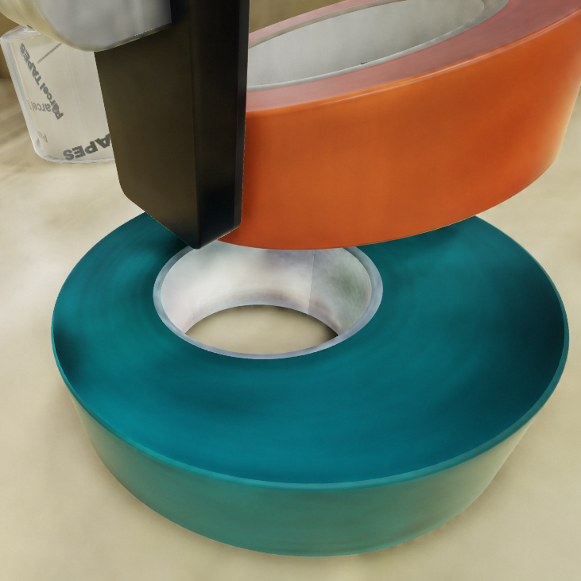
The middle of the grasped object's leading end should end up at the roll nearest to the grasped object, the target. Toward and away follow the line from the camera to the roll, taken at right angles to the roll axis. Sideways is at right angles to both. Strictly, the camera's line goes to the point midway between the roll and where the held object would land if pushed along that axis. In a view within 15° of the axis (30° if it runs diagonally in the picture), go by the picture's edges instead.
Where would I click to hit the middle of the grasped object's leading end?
(331, 164)

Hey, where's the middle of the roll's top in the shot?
(256, 280)

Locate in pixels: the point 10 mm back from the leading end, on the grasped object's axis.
(331, 102)

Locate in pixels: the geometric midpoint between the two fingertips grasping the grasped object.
(330, 149)

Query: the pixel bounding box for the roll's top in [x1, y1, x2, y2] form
[48, 177, 569, 484]

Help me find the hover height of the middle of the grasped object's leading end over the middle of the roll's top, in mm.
11

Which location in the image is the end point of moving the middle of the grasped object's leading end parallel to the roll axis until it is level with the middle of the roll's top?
(324, 221)

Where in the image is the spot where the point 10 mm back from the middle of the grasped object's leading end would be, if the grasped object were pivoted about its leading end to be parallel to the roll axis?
(338, 101)

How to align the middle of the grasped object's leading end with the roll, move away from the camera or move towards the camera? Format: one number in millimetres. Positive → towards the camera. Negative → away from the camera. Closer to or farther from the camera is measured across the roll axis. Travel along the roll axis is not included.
18

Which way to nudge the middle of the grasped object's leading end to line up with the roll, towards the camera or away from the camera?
towards

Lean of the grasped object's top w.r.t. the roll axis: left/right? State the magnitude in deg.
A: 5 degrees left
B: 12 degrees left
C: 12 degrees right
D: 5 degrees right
A

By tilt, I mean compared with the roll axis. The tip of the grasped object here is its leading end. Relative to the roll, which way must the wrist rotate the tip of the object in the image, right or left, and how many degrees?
Left, 5 degrees

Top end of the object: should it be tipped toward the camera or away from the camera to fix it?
toward

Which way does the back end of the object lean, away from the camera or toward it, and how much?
Away from the camera, 2 degrees.

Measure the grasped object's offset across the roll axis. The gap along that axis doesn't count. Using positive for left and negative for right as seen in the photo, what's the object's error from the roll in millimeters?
-10 mm
